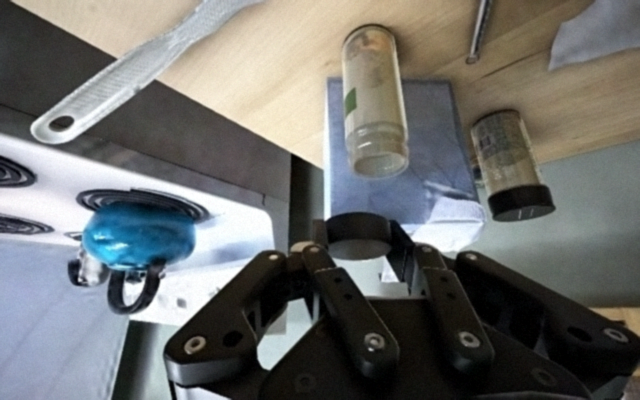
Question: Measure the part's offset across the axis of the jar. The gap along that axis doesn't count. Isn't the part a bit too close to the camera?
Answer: No
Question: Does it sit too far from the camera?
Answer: Yes.
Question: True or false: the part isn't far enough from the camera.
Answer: False
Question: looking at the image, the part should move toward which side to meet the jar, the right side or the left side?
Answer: the right side
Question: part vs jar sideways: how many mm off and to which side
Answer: 16.9 mm, left
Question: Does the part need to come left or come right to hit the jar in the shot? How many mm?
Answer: Right, 16.9 mm
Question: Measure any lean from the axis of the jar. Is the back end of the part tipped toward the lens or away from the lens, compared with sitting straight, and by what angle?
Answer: Toward the lens, 8°
